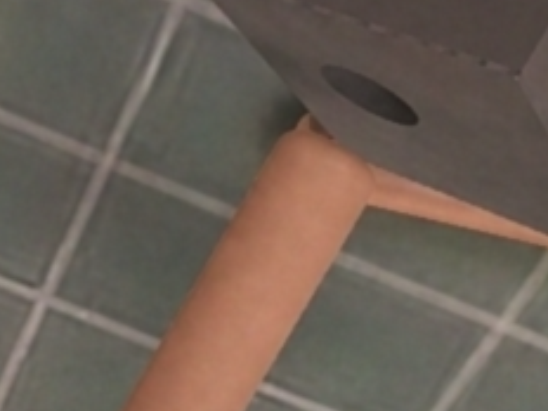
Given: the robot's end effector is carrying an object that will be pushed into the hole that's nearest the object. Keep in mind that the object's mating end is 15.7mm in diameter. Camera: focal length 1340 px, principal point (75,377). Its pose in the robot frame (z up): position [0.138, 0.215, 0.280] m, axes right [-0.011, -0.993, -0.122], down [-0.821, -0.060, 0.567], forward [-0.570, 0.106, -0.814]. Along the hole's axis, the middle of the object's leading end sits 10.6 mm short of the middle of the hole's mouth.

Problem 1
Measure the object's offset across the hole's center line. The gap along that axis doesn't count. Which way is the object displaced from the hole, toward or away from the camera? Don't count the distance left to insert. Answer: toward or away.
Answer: toward
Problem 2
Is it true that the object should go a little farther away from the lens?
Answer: Yes
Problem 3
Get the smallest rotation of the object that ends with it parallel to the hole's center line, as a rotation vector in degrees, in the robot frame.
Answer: [1, 4, -1]
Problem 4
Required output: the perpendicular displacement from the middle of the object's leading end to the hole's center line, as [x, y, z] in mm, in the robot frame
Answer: [-4.3, 0.0, -5.8]
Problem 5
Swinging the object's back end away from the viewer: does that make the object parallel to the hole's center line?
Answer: No
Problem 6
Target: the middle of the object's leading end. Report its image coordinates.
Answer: (336,147)
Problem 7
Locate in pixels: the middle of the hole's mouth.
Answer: (368,95)
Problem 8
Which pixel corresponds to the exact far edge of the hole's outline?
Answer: (361,107)
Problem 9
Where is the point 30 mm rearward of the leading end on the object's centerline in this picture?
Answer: (231,326)
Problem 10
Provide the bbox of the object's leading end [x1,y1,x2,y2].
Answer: [292, 122, 380, 172]
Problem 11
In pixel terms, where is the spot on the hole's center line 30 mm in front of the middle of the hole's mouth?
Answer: (266,268)
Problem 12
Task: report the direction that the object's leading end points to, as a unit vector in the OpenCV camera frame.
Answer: [0.49, -0.86, -0.11]
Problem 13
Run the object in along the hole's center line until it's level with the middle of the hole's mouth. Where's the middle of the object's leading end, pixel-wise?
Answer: (374,83)
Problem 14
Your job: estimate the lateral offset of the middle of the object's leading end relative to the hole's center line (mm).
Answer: 7 mm
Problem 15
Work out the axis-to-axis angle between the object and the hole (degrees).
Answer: 5°
